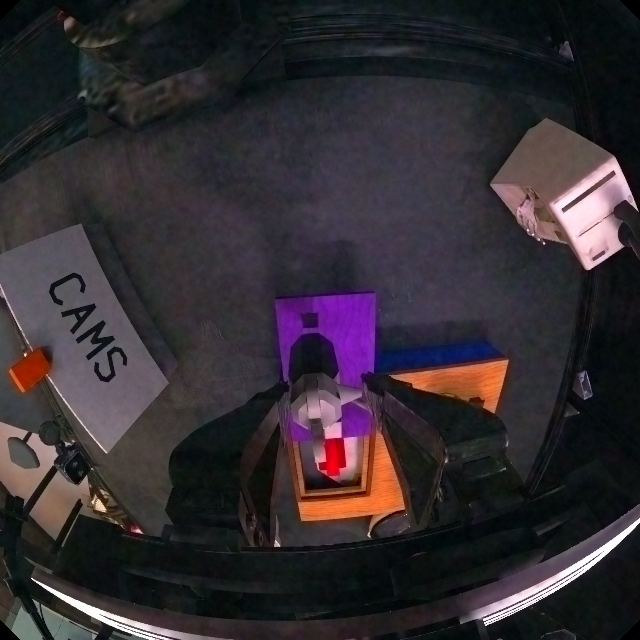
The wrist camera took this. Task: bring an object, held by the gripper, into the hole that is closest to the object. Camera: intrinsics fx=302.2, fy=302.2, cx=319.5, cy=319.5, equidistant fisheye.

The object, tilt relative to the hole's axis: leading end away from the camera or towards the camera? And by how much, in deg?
away, 1°
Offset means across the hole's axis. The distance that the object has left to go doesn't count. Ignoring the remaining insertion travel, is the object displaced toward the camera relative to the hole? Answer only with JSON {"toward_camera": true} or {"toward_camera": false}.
{"toward_camera": false}
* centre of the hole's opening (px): (310, 320)
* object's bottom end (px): (311, 337)
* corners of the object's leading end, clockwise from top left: (304, 332), (316, 331), (317, 342), (306, 343)
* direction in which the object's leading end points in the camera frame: [-0.05, -0.34, 0.94]
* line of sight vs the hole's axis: 21°
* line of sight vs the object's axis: 23°
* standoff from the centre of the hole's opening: 16.5 mm
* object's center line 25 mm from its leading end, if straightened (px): (312, 354)
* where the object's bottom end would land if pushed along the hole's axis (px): (310, 328)
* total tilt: 1°
